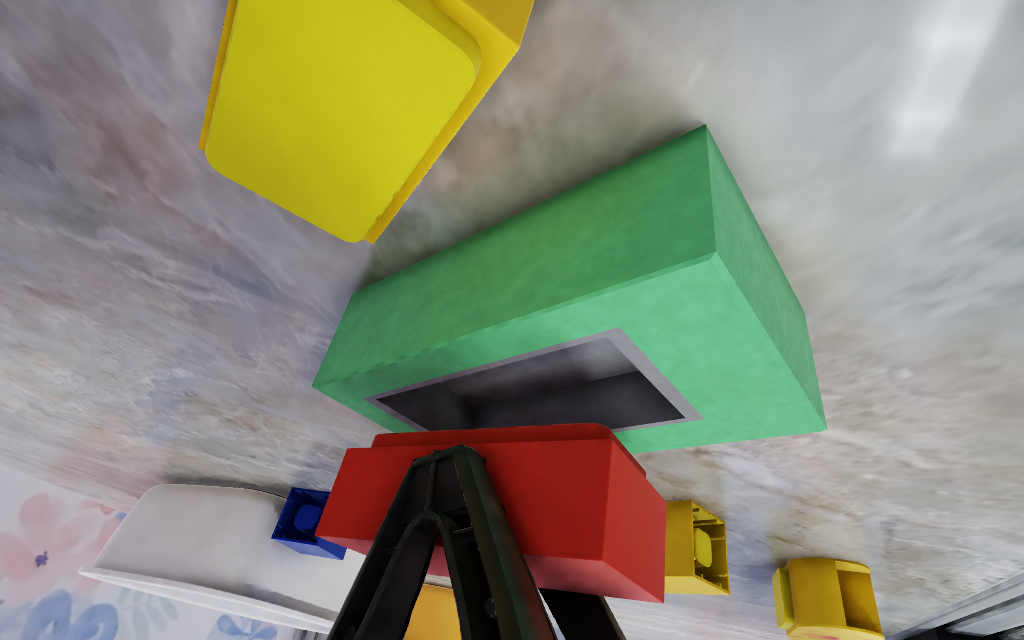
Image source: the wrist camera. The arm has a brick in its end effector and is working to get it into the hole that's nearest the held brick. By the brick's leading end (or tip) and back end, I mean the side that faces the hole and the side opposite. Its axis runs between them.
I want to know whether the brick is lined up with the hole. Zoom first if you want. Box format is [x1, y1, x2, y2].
[160, 20, 780, 640]
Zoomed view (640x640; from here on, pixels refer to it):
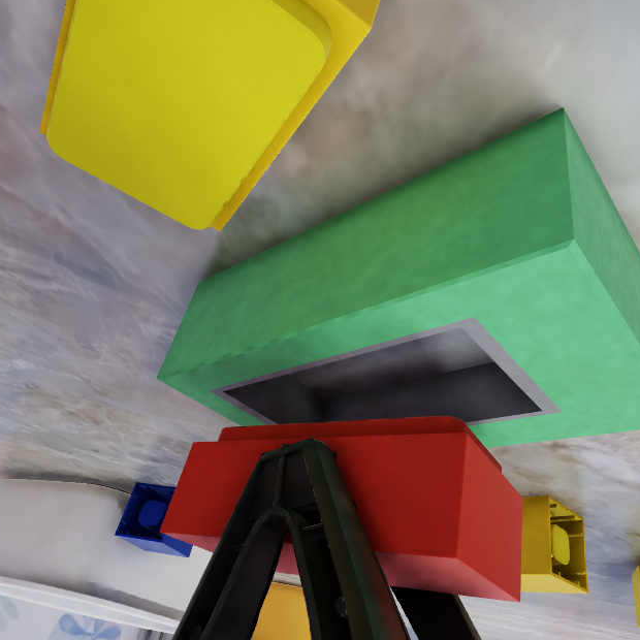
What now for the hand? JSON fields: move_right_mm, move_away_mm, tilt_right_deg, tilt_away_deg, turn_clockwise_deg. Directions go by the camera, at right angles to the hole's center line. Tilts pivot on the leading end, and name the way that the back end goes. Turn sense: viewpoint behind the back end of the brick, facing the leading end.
{"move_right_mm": 1.6, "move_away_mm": -4.2, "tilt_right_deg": 1, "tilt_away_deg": -1, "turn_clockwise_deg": -9}
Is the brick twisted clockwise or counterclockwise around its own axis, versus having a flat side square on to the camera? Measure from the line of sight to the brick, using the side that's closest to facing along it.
Counterclockwise
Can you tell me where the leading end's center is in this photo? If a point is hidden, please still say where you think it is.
[354, 447]
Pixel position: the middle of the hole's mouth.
[369, 400]
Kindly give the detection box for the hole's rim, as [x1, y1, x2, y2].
[222, 327, 542, 445]
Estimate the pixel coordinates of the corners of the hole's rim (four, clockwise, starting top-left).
[222, 391], [461, 327], [542, 411], [313, 445]
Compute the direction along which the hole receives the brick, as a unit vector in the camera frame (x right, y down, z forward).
[0.17, -0.80, 0.57]
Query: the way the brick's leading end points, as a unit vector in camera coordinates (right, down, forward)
[0.18, -0.81, 0.56]
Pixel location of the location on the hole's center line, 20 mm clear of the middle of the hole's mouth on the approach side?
[353, 490]
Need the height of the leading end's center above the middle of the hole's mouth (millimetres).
10
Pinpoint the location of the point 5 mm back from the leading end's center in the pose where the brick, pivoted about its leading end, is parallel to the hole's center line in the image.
[349, 469]
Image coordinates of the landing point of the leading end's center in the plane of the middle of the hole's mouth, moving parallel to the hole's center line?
[361, 407]
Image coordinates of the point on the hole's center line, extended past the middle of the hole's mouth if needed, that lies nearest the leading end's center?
[362, 441]
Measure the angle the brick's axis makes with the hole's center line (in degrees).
2
